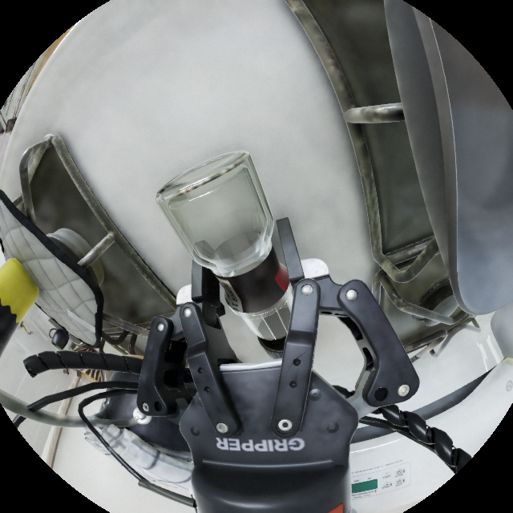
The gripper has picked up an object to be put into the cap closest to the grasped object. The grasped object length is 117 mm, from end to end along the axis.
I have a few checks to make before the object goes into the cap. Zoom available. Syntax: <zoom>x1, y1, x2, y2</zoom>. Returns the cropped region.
<zoom>130, 90, 430, 390</zoom>
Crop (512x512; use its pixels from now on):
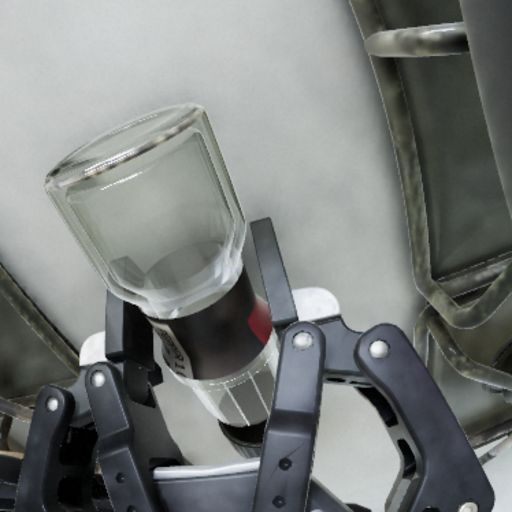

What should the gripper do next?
Tilt the object's tail end 3 degrees further from the camera, pivoting on its leading end. Shift the object 2.4 mm to the right and 2.1 mm nearer to the camera. Then guide it straight in.

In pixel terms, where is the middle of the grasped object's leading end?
(246, 390)

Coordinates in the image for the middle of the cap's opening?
(260, 406)

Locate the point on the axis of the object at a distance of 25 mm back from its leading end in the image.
(229, 358)

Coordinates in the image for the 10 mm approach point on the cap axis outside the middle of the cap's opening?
(254, 394)

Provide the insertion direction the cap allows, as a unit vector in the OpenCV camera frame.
[0.34, 0.76, 0.56]

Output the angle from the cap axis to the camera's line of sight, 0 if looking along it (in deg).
35

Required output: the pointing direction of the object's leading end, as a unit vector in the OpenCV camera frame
[0.33, 0.73, 0.60]

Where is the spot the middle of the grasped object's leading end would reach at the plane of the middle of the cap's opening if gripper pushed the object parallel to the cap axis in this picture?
(253, 405)

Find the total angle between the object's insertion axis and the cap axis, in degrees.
3

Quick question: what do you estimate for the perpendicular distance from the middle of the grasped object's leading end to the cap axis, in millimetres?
3.2
